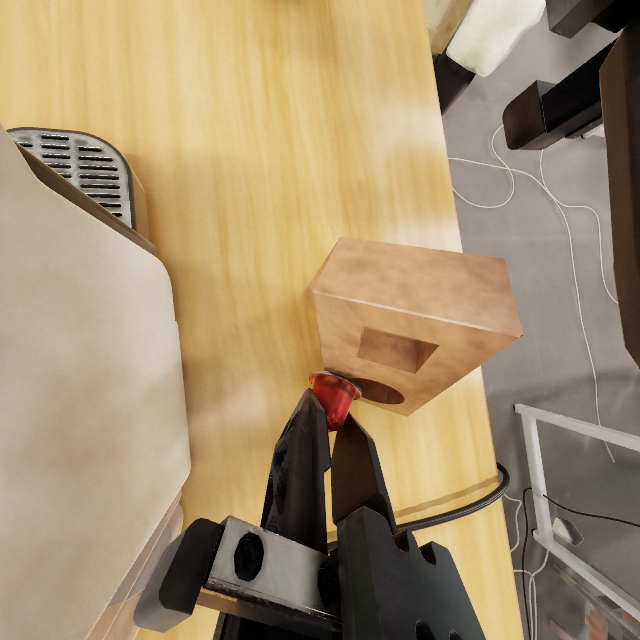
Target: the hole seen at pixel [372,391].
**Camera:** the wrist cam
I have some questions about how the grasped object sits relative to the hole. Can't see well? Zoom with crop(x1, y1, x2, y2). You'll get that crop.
crop(230, 290, 450, 510)
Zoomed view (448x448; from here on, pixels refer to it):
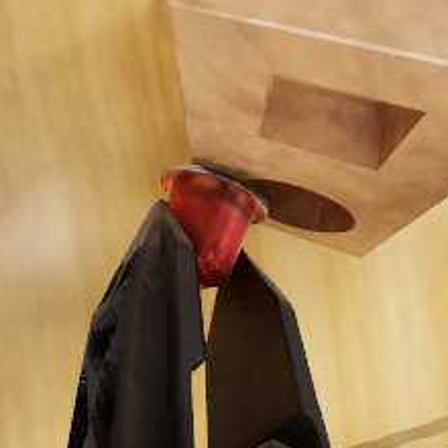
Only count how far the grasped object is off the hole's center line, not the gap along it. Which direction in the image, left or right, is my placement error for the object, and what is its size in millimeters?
Left, 24.5 mm
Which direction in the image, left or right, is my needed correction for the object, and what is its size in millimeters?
Right, 24.5 mm
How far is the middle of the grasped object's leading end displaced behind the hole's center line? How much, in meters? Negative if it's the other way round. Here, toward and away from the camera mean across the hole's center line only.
0.0005
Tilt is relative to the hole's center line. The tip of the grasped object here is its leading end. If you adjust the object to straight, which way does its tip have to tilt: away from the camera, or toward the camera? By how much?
Toward the camera, 5.6 degrees
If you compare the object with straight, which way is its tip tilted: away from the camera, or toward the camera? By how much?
Away from the camera, 5.6 degrees
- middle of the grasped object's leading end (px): [213, 194]
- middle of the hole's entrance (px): [289, 207]
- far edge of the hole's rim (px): [281, 223]
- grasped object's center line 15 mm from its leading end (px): [199, 238]
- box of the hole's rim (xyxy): [231, 178, 355, 233]
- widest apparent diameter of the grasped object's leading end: 115 px
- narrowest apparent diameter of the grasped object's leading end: 45 px
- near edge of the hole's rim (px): [300, 187]
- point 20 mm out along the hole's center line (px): [276, 273]
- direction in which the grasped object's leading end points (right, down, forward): [0.33, -0.72, 0.61]
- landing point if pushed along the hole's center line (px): [216, 183]
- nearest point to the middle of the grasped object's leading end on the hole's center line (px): [287, 218]
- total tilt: 5.6°
